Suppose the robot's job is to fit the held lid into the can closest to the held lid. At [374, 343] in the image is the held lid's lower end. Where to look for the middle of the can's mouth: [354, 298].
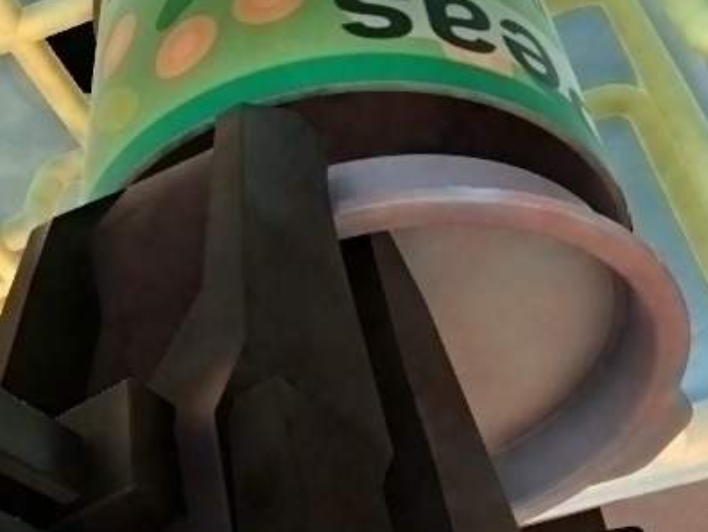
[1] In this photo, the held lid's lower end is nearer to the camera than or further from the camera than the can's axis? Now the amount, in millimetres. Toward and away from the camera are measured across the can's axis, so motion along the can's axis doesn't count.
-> Further, 4 mm
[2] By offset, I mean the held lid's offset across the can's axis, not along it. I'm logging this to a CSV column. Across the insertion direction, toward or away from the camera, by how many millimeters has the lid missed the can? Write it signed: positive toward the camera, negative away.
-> -4
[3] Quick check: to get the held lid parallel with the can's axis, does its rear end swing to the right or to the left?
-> Left
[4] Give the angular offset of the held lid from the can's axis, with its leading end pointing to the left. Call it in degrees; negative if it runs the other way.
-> 4.1
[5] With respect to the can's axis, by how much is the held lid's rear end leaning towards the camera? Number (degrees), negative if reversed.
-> 0.5
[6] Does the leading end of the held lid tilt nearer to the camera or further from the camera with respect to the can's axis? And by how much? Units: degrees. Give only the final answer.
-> Further, 0.5°
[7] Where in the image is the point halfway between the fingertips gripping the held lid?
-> [234, 224]
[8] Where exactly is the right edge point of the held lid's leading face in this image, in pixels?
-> [624, 294]
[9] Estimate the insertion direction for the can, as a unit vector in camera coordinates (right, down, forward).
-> [-0.08, -0.70, 0.71]
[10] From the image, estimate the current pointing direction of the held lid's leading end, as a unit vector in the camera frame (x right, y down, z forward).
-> [-0.15, -0.68, 0.72]
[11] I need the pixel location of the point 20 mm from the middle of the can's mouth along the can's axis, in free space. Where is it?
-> [375, 451]
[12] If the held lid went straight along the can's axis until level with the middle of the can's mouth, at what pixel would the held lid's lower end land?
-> [370, 317]
